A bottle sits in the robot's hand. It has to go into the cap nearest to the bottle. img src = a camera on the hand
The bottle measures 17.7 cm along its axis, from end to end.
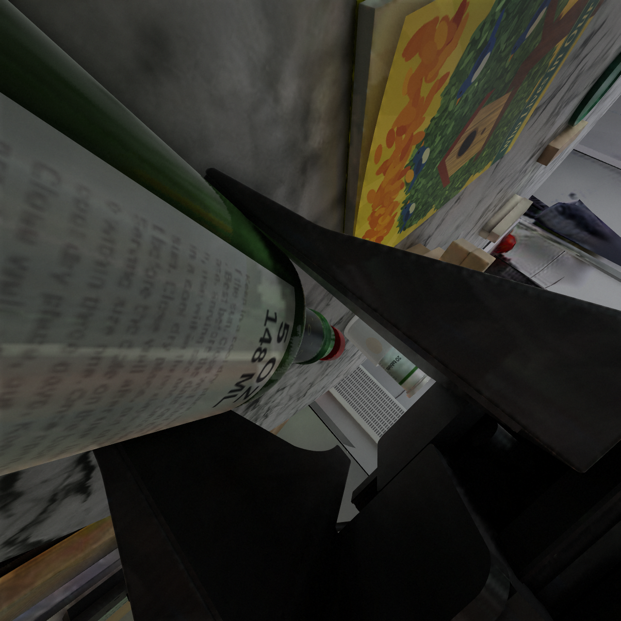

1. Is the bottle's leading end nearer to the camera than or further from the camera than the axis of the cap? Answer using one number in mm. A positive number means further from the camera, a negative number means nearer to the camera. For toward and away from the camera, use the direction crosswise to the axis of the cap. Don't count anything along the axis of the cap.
-3.8
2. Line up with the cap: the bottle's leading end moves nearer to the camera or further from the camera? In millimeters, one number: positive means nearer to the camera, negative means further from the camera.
-3.8
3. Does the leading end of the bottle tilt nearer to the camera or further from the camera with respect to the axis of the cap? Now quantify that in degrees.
further, 0.8°
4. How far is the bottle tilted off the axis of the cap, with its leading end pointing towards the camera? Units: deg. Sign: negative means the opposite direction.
-0.8
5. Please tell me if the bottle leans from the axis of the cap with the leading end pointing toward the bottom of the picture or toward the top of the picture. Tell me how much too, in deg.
up, 1.3°
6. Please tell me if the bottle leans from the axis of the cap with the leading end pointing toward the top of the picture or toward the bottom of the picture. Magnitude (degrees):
up, 1.3°
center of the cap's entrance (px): [322, 341]
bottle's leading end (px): [315, 338]
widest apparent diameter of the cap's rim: 35 px
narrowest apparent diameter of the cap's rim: 33 px
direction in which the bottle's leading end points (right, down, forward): [0.32, 0.17, 0.93]
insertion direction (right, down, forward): [0.33, 0.20, 0.92]
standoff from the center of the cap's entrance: 27.1 mm
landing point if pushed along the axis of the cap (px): [328, 343]
